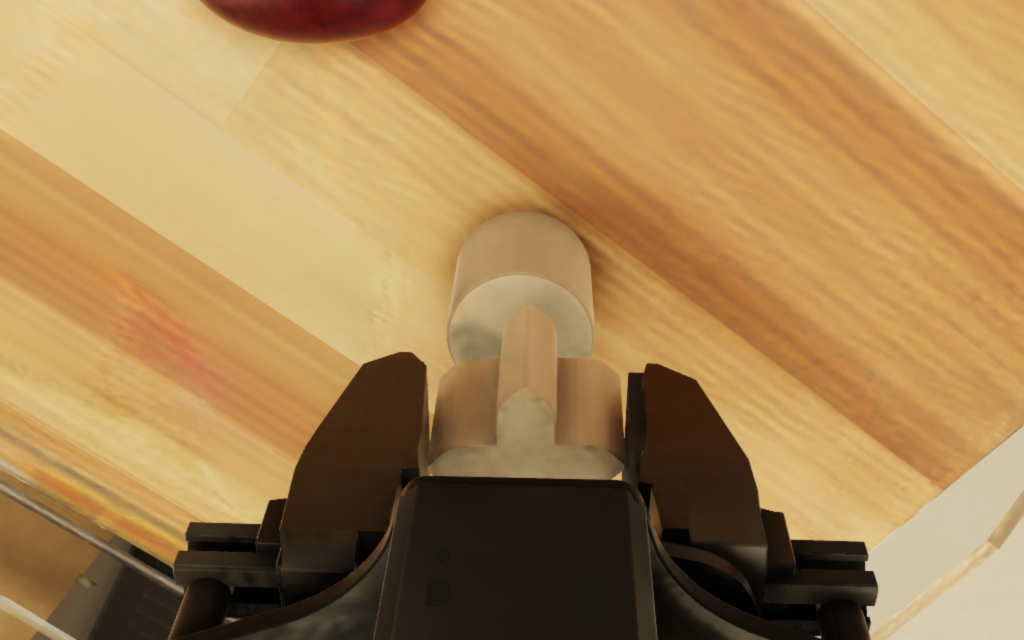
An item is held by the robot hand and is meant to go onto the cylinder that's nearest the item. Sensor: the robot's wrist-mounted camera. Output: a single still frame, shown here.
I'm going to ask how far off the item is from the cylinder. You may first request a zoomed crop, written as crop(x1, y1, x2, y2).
crop(330, 230, 610, 510)
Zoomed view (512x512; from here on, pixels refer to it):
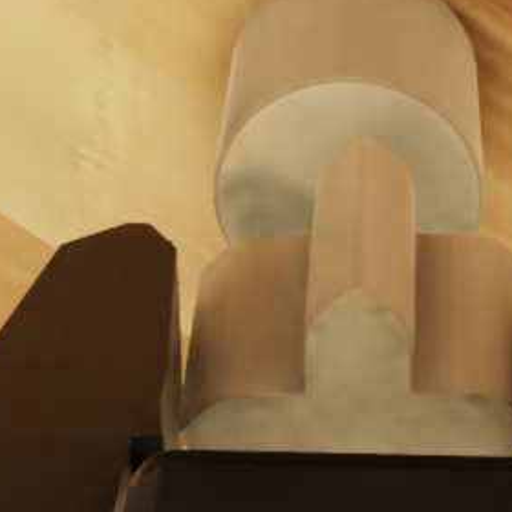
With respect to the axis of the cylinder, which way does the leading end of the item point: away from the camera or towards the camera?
Towards
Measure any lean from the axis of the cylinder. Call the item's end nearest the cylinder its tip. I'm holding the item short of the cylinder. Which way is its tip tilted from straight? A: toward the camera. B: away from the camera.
A
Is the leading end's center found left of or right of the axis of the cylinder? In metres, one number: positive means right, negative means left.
+0.002
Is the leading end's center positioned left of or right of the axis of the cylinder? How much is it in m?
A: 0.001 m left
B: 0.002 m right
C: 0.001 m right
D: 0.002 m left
B
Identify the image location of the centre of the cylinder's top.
(347, 200)
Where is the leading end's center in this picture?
(364, 272)
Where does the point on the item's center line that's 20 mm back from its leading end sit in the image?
(358, 403)
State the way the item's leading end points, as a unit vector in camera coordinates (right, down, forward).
[0.04, -0.57, 0.82]
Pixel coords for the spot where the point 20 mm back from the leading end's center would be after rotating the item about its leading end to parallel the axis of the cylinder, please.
(360, 385)
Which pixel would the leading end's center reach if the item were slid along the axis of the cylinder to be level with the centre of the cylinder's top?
(366, 205)
